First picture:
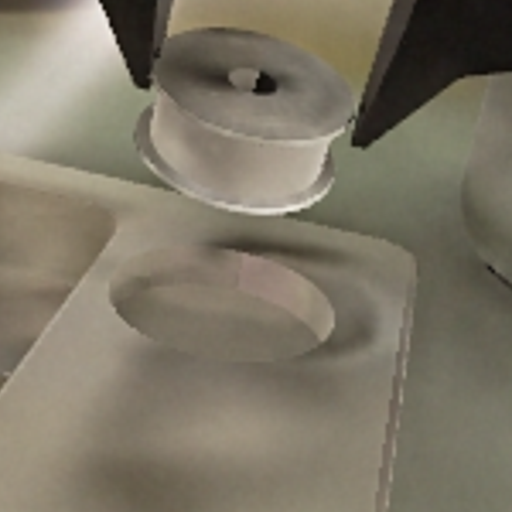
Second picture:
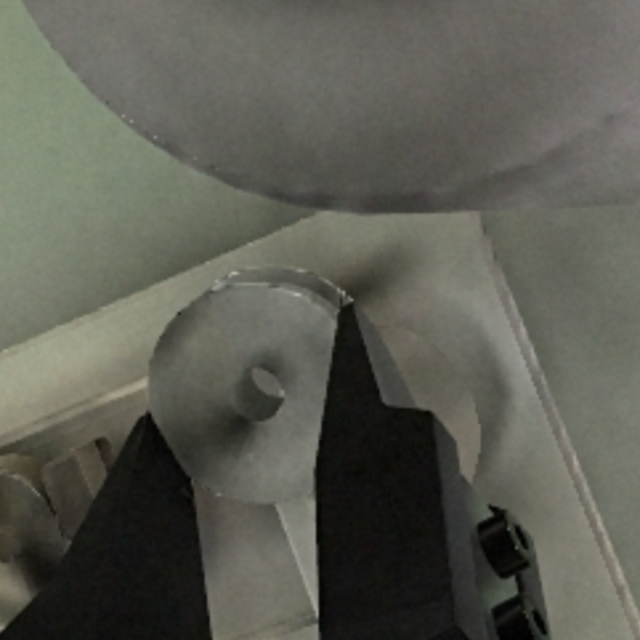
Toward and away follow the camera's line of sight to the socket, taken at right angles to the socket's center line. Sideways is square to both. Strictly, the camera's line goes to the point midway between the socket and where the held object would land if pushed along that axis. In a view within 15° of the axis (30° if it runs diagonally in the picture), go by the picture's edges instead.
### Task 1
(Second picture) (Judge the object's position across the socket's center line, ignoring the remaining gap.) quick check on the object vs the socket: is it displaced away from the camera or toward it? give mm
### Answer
away from the camera, 3 mm
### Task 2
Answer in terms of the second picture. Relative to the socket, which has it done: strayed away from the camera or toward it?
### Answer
away
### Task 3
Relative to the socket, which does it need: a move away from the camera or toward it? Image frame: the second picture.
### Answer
toward
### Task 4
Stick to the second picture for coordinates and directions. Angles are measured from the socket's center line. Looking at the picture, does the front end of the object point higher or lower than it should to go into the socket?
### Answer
higher
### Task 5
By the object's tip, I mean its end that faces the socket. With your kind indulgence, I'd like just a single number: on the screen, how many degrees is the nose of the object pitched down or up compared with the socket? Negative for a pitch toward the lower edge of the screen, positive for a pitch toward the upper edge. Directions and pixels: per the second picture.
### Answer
+11°
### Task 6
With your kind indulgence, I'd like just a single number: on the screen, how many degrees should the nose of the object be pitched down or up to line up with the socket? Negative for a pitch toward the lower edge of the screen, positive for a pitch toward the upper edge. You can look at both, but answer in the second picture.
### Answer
-11°
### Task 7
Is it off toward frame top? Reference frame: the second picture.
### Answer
Yes
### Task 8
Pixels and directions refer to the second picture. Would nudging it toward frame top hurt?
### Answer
Yes
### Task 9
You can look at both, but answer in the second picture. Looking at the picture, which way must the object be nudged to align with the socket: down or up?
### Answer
Down
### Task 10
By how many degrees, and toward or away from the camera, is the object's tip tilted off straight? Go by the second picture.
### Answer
6 degrees, away from the camera.
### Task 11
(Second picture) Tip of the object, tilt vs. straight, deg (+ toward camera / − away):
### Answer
-6°
